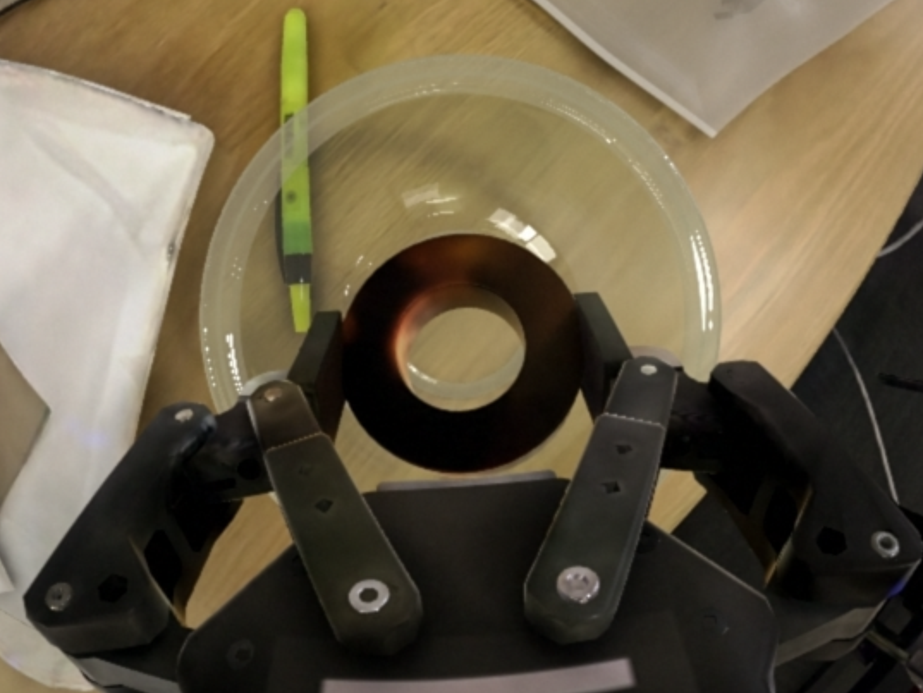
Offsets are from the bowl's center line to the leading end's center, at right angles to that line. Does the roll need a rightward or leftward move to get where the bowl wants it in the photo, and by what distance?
Rightward, 1.9 mm
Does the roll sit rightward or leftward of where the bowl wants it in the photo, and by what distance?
Leftward, 1.9 mm
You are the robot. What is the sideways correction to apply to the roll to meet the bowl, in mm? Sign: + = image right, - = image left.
+1.9 mm
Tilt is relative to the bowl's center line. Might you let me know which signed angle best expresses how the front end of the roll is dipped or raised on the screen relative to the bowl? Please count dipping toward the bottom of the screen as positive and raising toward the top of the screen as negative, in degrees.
+21°
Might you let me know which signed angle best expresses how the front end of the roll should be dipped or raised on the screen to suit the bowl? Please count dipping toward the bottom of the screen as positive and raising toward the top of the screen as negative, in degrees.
-21°
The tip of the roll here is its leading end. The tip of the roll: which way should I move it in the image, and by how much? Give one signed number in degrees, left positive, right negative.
8°
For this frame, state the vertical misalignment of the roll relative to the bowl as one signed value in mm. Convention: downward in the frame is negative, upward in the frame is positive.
-12.7 mm
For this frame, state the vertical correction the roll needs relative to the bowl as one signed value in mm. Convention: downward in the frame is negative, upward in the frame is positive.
+12.7 mm
